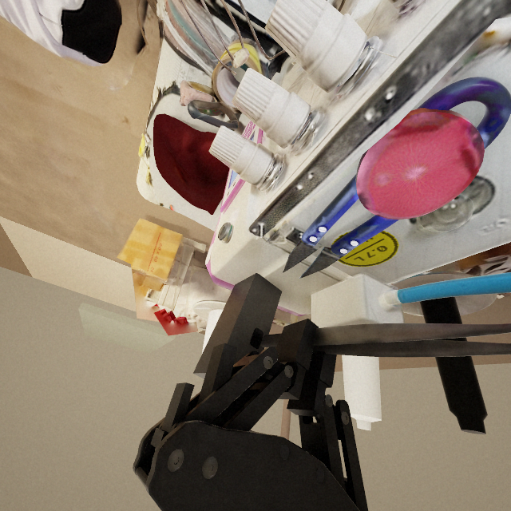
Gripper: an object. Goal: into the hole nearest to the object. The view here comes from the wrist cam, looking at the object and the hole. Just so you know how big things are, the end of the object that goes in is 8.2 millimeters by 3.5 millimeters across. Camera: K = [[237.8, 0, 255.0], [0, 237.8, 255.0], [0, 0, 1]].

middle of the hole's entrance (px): (256, 338)
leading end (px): (263, 341)
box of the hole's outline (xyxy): [249, 326, 264, 350]
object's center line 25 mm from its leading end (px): (284, 340)
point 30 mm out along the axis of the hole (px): (286, 331)
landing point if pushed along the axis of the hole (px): (259, 341)
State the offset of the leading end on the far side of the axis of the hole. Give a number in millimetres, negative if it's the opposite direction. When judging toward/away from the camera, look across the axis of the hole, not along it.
2
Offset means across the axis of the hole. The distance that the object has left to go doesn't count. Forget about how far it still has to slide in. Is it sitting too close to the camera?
No
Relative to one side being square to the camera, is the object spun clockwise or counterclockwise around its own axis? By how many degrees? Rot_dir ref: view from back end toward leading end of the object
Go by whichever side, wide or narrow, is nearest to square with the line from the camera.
29° clockwise
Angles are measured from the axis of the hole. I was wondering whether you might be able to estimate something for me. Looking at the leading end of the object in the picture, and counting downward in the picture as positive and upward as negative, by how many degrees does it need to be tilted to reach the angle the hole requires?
+4°
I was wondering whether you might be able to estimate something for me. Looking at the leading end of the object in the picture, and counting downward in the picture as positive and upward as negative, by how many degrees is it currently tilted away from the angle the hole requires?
-4°
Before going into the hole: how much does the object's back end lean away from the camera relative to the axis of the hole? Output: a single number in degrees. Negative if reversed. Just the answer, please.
-9
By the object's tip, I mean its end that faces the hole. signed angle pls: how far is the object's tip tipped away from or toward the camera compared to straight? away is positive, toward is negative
+9°
